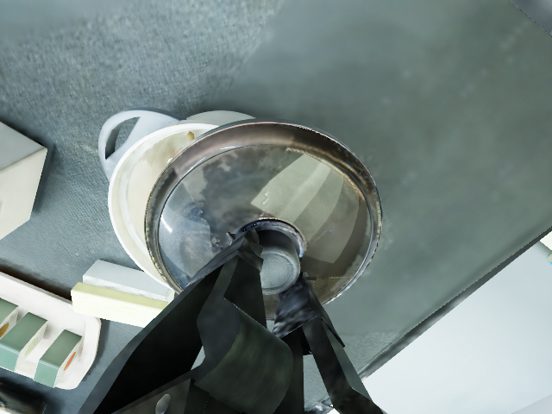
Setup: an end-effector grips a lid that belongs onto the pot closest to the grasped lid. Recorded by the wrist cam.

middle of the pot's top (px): x=210, y=227
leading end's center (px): x=266, y=232
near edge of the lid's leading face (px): x=308, y=124
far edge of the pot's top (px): x=189, y=297
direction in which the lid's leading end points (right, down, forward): [-0.09, -0.49, 0.87]
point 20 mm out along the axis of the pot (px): x=199, y=249
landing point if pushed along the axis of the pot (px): x=268, y=218
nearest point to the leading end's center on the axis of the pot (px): x=204, y=240
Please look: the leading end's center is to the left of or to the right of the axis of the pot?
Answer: right
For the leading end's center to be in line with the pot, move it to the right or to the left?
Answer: left
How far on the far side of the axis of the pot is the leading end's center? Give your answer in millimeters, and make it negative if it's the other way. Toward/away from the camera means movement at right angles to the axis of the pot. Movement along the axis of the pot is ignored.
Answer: -18
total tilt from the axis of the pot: 10°
